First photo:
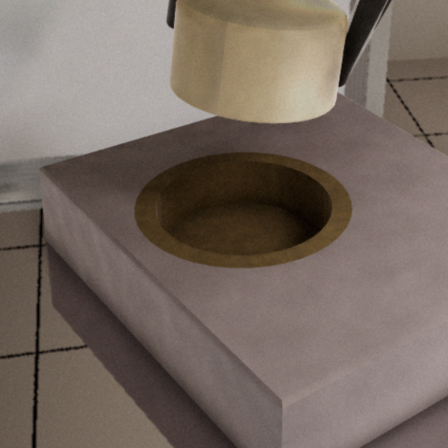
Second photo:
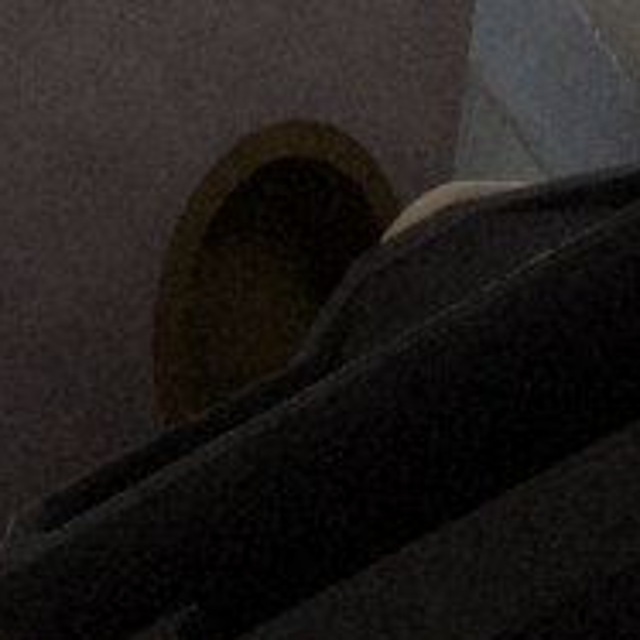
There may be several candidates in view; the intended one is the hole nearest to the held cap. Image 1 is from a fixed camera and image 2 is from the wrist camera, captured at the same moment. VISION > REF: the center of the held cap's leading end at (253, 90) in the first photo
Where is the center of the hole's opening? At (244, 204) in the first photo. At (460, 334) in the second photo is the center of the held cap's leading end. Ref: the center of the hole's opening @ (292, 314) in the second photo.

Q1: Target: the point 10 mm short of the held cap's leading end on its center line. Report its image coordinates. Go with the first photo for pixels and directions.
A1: (259, 38)
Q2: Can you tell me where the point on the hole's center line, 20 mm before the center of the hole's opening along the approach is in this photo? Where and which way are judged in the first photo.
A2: (245, 110)
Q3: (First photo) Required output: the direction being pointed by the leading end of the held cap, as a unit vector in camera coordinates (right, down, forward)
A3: [-0.16, 0.92, 0.35]
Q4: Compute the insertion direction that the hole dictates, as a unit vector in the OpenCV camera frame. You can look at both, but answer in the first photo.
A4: [-0.06, 0.90, 0.44]
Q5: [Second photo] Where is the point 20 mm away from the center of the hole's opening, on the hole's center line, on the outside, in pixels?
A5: (444, 331)
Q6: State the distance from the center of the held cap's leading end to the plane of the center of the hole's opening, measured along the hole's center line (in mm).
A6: 23.4 mm
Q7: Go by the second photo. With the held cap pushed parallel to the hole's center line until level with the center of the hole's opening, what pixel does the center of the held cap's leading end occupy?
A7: (280, 313)
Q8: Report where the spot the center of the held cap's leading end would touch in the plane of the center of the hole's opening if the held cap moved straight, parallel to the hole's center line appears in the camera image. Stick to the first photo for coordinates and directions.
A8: (252, 201)
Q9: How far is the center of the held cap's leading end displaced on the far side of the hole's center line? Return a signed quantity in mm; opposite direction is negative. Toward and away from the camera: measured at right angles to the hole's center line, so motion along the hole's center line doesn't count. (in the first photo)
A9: 1.2
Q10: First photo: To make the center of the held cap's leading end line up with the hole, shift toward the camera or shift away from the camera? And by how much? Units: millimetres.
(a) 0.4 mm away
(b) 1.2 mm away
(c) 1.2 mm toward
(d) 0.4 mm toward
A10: c
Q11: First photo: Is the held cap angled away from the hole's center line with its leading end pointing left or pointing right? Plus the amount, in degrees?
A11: left, 5.8°
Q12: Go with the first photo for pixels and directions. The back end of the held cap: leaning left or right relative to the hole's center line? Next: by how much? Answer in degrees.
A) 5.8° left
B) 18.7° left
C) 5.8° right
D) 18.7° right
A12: C
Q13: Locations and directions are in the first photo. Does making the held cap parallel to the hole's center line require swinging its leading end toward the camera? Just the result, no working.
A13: no
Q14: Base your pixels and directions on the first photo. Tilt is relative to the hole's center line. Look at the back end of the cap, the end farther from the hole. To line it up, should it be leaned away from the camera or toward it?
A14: Toward it
